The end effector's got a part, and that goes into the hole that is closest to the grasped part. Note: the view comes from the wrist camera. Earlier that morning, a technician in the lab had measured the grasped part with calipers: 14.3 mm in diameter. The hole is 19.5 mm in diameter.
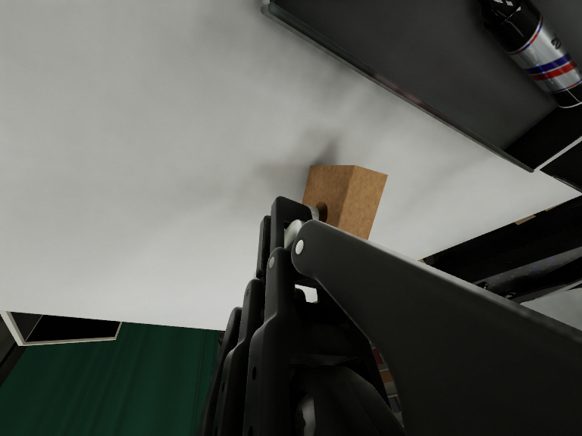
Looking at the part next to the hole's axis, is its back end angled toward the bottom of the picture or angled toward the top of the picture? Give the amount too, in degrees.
Down, 0.3°
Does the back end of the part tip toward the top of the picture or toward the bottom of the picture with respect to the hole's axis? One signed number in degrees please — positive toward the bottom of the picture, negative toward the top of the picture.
0.3
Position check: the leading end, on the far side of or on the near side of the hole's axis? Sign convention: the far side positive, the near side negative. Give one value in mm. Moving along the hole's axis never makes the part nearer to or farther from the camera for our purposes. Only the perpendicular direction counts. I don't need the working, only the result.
-3.4
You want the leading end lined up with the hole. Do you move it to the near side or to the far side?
Far side
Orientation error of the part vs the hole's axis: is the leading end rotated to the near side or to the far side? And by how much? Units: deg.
Far side, 12.5°
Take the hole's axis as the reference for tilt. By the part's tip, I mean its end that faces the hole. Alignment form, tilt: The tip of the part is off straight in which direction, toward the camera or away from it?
The tip is off straight by 12.5° away from the camera.
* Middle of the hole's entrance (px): (319, 215)
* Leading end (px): (311, 216)
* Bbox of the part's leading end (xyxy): [305, 206, 319, 227]
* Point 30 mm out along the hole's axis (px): (279, 209)
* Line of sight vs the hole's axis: 58.8°
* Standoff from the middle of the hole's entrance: 7.8 mm
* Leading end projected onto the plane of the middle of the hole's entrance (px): (321, 218)
